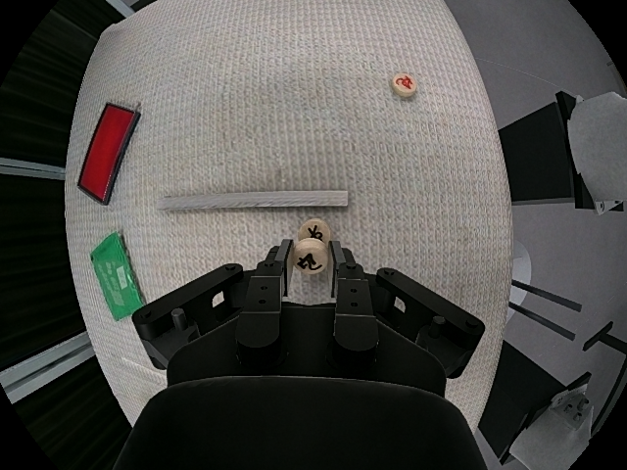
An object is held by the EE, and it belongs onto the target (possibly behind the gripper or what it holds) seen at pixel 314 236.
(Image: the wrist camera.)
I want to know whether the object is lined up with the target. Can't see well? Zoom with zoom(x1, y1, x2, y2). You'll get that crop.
zoom(260, 190, 360, 290)
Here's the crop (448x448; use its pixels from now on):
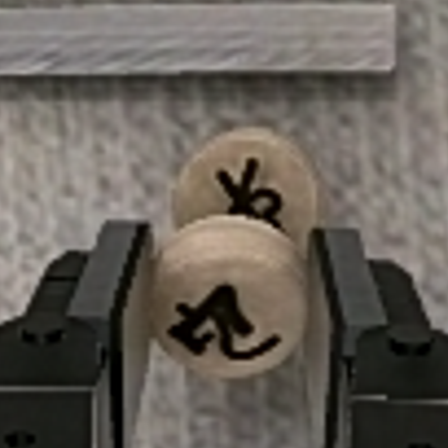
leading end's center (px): (229, 276)
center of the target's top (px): (245, 208)
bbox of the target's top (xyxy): [173, 136, 317, 279]
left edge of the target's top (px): (173, 208)
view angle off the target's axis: 5°
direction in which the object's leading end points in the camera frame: [0.00, -0.53, 0.85]
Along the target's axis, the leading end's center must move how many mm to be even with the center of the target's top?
Can't tell exactly from nearly end-on: about 2 to 20 mm. A side view would settle it.
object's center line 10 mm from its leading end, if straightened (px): (224, 285)
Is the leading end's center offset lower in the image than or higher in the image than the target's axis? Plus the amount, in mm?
10 mm lower
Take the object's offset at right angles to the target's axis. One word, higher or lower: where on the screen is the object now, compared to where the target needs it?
lower
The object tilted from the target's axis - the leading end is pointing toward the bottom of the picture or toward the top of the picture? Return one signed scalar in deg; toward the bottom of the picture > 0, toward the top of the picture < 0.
-28
